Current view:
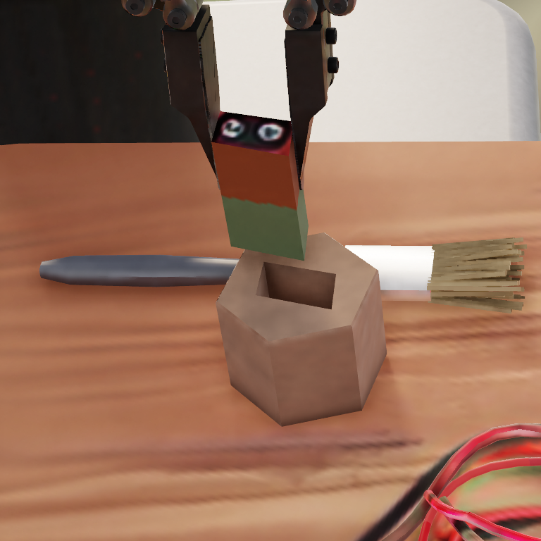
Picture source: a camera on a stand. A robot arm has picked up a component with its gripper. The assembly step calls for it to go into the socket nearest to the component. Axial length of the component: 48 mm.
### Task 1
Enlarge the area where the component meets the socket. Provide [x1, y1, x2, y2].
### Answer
[120, 90, 420, 390]
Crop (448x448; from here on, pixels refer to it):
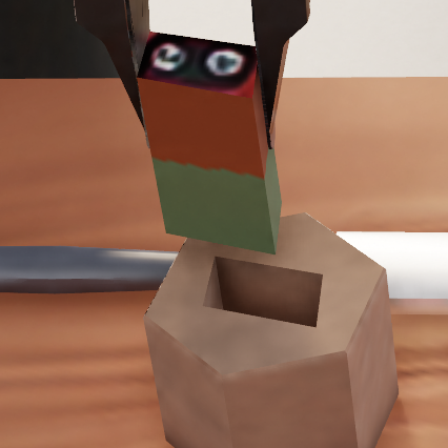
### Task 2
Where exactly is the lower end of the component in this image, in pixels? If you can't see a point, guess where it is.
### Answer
(225, 219)
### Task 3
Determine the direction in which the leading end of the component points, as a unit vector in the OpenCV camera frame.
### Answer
[0.12, 0.69, 0.72]
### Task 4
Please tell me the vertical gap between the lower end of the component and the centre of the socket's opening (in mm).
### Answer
10 mm
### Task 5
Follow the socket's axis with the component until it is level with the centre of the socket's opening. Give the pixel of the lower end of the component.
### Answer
(230, 251)
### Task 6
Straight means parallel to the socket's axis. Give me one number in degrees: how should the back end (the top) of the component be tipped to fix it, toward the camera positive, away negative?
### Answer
-3.6°
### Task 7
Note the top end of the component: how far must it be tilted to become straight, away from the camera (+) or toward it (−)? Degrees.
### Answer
3.6°
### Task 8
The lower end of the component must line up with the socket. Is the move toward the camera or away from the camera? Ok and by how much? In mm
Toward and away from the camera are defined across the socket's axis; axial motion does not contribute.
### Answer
toward, 15 mm
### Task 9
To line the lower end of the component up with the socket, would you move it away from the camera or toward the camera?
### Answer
toward
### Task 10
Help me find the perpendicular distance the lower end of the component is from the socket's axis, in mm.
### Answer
16 mm
